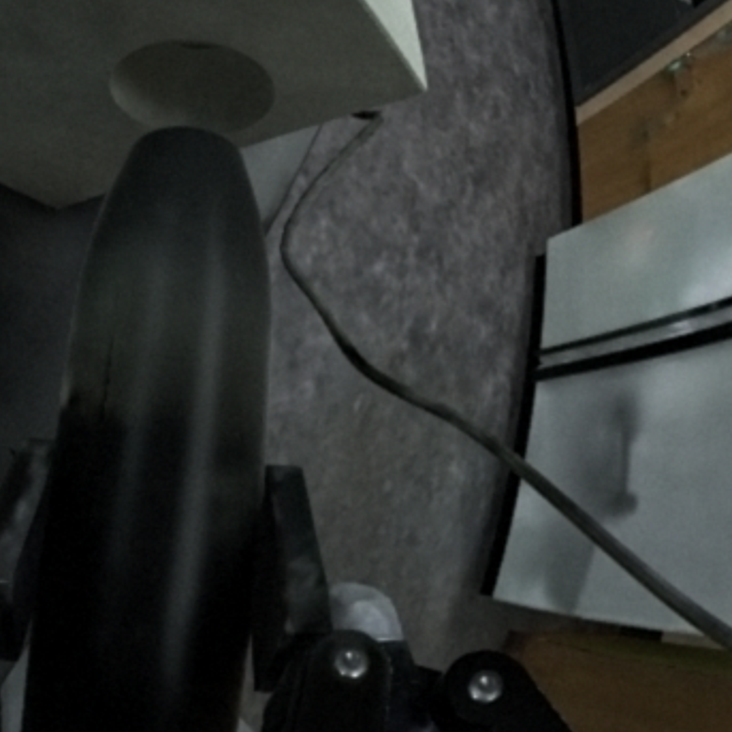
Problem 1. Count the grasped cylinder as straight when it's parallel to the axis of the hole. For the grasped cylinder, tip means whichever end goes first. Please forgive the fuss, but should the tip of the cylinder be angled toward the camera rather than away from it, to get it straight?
Yes

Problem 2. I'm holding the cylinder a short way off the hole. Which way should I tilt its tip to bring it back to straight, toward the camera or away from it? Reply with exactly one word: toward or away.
toward

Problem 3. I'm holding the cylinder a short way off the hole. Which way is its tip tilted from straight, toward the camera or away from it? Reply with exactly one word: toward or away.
away
